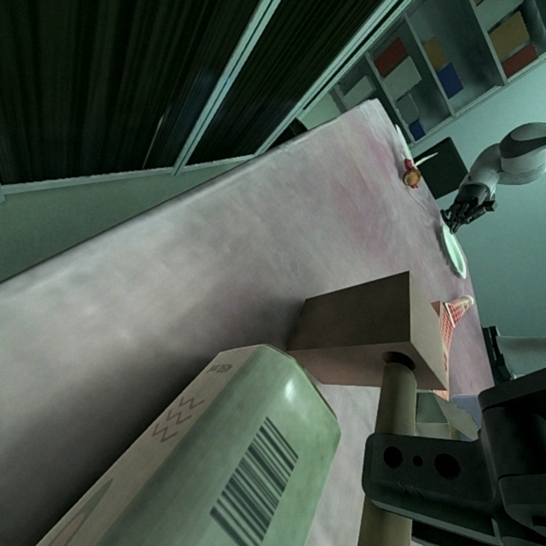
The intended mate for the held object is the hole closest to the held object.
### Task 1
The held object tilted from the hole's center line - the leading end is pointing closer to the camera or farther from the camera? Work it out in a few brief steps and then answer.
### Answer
If it were straight, the held object would be seen about 62° from end-on
It's seen about 56° from end-on
Its rear end leans 62 - 56 = 6° closer to the camera, so its leading end points farther from the camera
Final answer: Farther

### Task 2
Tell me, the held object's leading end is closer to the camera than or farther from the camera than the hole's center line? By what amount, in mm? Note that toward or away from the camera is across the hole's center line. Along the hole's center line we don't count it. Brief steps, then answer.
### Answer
Leading end at (400, 372), hole at (398, 361)
Gap along the axis ≈ 1.4 mm
Pushed straight in, it lands at (400, 370)
Its miss has a component of 8.4 px farther from the camera
Scale that way ≈ 0.94 px/mm
Offset = 8.4 / 0.94 = 8.9 mm
Final answer: Farther, 8.9 mm

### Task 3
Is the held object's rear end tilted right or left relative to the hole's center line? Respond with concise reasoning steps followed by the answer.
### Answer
Leading end at (400, 372)
50 mm back along its center line: (390, 481)
If it were straight, that would be at (398, 488)
The difference has a component of 9.1 px left
At about 3.03 px/mm, that's 9.1 / 3.03 = 3.0 mm
Its rear end leans asin(3.0 / 50) = 3° that way, so its leading end points right
Final answer: Left

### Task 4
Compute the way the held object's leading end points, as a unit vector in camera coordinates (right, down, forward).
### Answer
[0.46, -0.58, 0.68]

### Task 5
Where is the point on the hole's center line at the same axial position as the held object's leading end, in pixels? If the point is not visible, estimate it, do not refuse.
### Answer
(398, 363)
